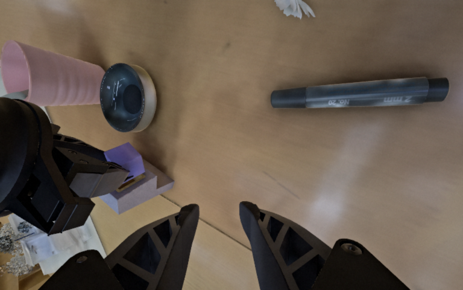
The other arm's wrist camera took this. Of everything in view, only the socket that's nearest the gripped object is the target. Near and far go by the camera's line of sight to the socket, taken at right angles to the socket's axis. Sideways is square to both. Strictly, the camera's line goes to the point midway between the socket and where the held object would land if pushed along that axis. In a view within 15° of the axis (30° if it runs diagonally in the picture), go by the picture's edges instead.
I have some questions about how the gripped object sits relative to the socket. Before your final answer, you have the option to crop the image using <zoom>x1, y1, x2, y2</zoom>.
<zoom>70, 130, 170, 230</zoom>
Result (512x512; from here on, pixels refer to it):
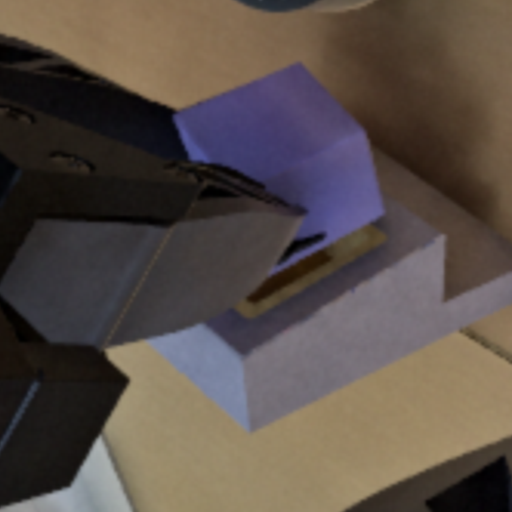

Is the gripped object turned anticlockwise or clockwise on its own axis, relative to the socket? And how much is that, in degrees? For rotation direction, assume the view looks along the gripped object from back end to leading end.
Clockwise, 10°

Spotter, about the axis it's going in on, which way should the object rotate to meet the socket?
Counterclockwise

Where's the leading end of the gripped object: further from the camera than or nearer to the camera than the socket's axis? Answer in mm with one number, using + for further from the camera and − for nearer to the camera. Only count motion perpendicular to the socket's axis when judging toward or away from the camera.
1

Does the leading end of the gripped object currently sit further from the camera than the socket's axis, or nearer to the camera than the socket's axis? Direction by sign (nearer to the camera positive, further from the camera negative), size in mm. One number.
-1

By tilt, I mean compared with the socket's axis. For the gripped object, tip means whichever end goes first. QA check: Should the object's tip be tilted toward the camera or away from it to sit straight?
The tip should be tilted 5° toward the camera.

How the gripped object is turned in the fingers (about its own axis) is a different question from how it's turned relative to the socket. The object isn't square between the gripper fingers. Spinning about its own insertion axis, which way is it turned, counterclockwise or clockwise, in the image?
clockwise

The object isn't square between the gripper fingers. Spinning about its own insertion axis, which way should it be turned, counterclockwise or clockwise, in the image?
counterclockwise

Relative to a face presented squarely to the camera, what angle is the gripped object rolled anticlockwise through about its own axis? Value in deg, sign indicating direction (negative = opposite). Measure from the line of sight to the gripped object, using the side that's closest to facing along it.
14

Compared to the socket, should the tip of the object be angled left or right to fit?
Left.

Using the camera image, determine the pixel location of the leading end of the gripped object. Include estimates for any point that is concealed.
(298, 207)

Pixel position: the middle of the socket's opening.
(270, 235)

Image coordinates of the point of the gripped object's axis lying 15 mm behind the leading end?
(283, 164)

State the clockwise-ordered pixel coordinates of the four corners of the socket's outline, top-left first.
(164, 232), (285, 174), (370, 237), (252, 305)

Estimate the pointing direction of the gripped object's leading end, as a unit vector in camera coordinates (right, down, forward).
[-0.14, 0.73, 0.67]

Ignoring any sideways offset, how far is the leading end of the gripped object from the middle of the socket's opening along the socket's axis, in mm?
7 mm

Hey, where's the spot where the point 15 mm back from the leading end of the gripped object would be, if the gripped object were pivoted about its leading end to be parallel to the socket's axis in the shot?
(295, 158)

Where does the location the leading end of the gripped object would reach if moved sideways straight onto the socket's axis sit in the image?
(268, 212)

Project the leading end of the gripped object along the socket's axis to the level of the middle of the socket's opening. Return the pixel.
(299, 230)
